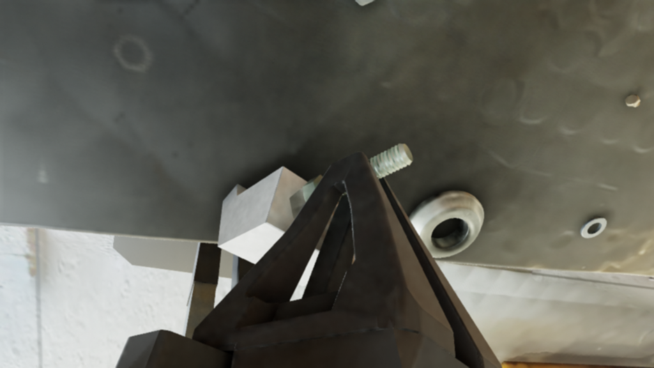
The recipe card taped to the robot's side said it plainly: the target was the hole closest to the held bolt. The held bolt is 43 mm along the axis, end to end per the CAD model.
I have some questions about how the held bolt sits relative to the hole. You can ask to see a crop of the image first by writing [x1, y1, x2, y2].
[260, 90, 440, 270]
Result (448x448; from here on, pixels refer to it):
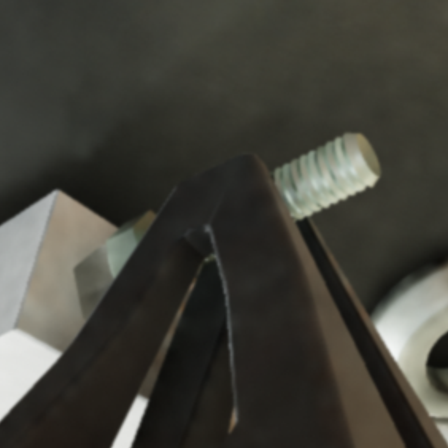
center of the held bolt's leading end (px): (133, 270)
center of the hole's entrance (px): (113, 292)
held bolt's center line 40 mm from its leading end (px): (349, 164)
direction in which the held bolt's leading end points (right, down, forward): [-0.79, 0.40, 0.47]
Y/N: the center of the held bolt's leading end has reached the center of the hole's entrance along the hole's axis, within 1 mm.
no
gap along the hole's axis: 6.6 mm
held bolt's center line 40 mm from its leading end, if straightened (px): (322, 176)
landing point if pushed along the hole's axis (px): (108, 282)
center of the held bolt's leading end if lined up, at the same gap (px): (138, 280)
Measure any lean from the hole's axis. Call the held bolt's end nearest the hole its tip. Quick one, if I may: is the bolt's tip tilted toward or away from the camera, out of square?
Toward
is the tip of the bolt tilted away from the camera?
no
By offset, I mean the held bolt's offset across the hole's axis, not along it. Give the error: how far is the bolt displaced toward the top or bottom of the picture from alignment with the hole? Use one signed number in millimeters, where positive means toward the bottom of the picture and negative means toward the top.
-1.9 mm
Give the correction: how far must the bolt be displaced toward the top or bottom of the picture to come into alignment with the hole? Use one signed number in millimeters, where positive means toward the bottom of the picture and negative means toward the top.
+1.9 mm
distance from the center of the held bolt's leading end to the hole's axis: 1.9 mm
